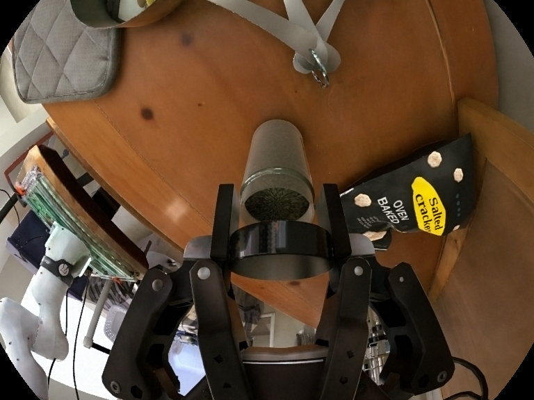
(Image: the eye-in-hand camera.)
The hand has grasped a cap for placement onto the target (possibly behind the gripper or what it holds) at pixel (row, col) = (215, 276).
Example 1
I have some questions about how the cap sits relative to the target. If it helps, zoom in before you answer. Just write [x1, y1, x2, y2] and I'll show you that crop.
[170, 140, 330, 300]
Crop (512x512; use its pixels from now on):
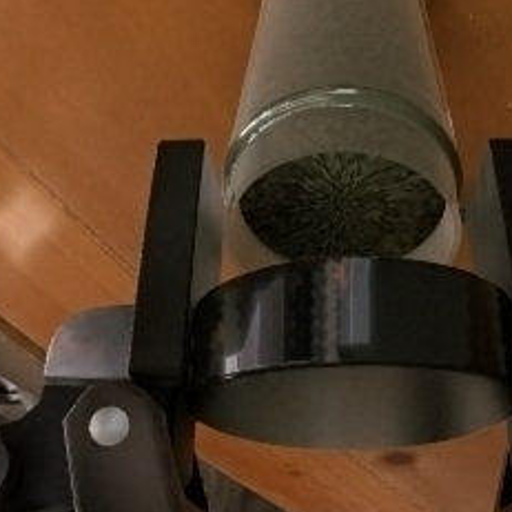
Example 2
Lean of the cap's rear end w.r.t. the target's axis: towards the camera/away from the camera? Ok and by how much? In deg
14.5° away
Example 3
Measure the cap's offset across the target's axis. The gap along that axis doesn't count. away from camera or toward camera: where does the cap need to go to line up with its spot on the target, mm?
away from camera, 5.4 mm
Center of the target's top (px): (341, 240)
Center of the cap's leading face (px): (353, 331)
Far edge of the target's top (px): (342, 315)
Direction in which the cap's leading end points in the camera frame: [0.02, -0.83, 0.56]
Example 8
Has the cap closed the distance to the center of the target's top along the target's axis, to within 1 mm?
No
